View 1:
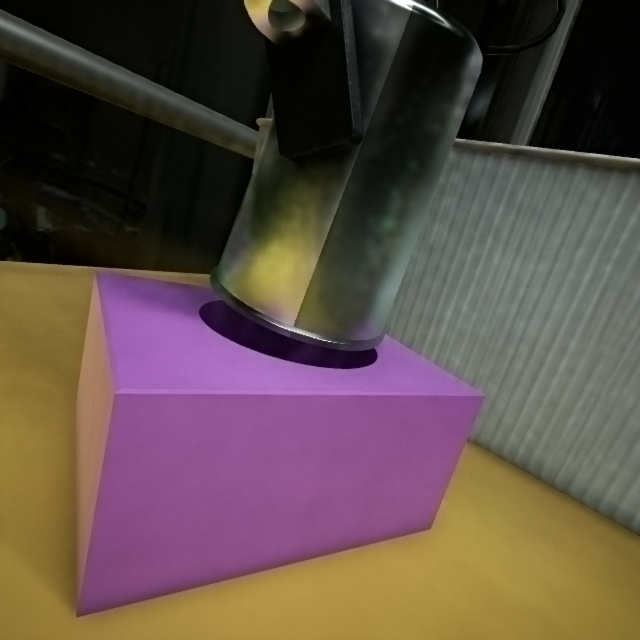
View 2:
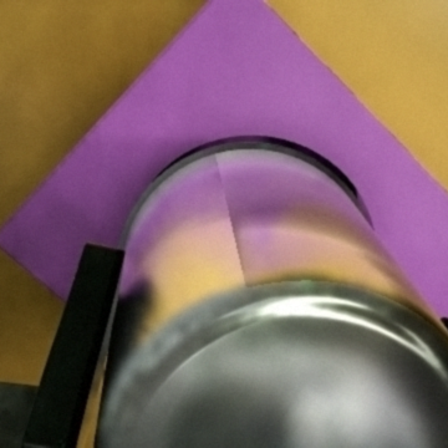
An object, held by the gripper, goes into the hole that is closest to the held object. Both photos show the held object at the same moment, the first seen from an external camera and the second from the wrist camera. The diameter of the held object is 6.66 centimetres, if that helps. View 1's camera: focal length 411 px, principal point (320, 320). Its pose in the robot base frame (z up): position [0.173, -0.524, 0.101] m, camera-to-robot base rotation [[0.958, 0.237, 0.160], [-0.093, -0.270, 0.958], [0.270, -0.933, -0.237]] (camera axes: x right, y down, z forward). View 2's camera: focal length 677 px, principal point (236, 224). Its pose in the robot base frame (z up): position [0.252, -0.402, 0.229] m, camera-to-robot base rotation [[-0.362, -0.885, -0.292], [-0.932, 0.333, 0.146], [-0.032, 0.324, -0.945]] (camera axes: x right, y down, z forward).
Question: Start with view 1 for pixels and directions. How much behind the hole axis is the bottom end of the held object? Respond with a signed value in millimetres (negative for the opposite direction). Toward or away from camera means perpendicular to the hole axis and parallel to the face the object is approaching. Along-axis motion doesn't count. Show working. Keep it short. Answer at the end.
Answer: View 1: leading end at (299, 302), hole at (291, 329)
View 2: leading end at (247, 271), hole at (251, 257)
Let g be the gap along the axis, d the offset away from view 1's camera, and s the offset to the right in view 1
s ≈ 0.6 mm
In view 1 it looks 10.3 mm out along the axis: 0.96 g + 0.28 d = 10.3
In view 2 it looks -0.8 mm across the axis (right is positive): -0.96 d - 0.28 s = -0.8
Solving: g = 10.5 mm, d = 0.7 mm
Final answer: 0.7

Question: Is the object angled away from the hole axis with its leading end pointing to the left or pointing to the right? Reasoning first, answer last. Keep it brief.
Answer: Leading end at (299, 302)
50 mm back along its center line: (350, 168)
If it were straight, that would be at (337, 164)
The difference has a component of 12.6 px to the right
At about 2.98 px/mm, that's 12.6 / 2.98 = 4.2 mm
Its tail end leans asin(4.2 / 50) = 5° that way, so its leading end points to the left
Final answer: left

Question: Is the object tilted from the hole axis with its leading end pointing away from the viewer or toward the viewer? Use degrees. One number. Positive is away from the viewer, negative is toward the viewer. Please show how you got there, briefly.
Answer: If it were straight, the object would be seen about 78° from end-on
It's seen about 71° from end-on
Its tail end leans 78 - 71 = 7° toward the viewer, so its leading end points away from the viewer
Final answer: 7

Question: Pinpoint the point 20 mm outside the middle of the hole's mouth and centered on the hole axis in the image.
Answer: (304, 278)

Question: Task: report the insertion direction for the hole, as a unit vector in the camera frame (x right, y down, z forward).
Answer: [-0.27, 0.93, 0.24]

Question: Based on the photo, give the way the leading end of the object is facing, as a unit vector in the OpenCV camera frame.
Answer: [-0.35, 0.87, 0.34]

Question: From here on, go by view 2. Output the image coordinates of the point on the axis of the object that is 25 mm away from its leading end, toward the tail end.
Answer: (255, 303)

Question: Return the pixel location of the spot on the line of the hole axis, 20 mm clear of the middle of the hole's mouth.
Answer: (250, 288)

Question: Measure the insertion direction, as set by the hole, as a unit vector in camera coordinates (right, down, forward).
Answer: [0.03, -0.32, 0.95]

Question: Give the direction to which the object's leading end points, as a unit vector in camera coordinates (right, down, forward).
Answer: [-0.05, -0.22, 0.97]

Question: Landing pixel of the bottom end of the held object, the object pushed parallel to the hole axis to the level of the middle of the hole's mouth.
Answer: (248, 256)

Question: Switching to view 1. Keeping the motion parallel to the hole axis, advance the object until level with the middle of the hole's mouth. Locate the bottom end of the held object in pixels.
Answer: (292, 329)
